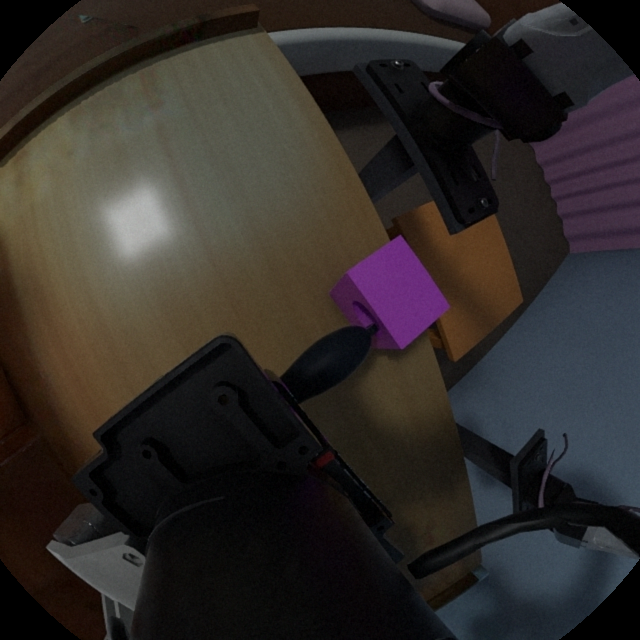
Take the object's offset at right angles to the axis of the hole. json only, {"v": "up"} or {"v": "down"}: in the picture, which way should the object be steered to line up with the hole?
{"v": "up"}
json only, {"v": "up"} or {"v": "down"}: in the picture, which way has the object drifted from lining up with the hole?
{"v": "down"}
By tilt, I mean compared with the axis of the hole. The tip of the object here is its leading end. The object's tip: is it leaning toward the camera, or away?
away
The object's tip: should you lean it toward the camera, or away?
toward
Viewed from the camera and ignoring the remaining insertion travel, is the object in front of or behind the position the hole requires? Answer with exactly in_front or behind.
in_front
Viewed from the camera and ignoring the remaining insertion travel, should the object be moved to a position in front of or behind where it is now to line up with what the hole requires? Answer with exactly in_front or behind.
behind
